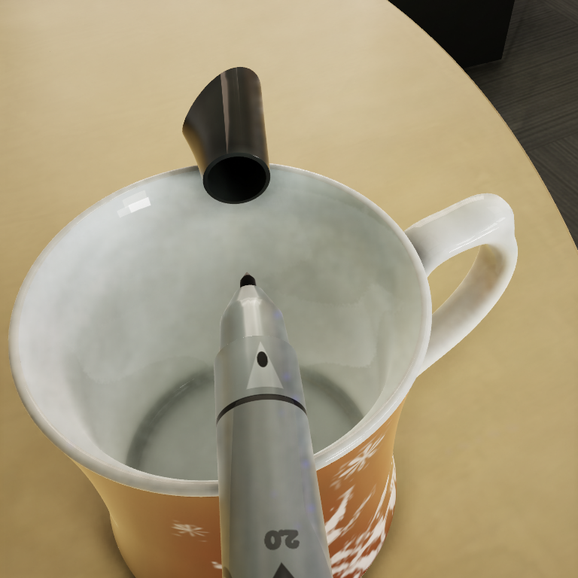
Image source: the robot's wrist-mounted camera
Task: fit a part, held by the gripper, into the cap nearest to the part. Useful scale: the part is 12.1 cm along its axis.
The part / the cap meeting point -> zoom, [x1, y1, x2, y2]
[80, 120, 390, 430]
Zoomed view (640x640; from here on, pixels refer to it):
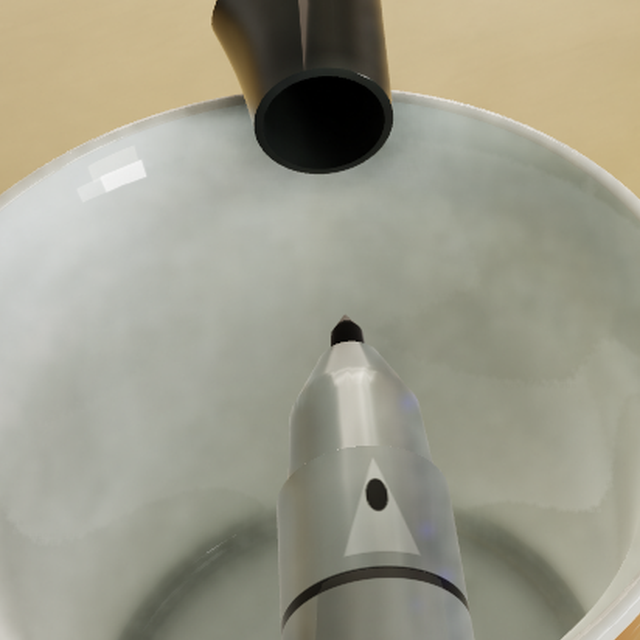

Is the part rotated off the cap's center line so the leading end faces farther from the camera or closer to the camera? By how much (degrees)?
Farther, 5°

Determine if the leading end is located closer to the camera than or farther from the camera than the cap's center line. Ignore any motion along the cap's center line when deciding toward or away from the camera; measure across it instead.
Closer

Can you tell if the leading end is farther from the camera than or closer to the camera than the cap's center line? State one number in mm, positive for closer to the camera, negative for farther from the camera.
3.4
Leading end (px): (344, 313)
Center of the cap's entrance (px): (324, 123)
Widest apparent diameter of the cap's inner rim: 121 px
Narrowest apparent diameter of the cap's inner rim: 91 px
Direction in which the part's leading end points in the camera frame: [-0.11, -0.70, 0.71]
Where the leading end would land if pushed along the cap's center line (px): (321, 100)
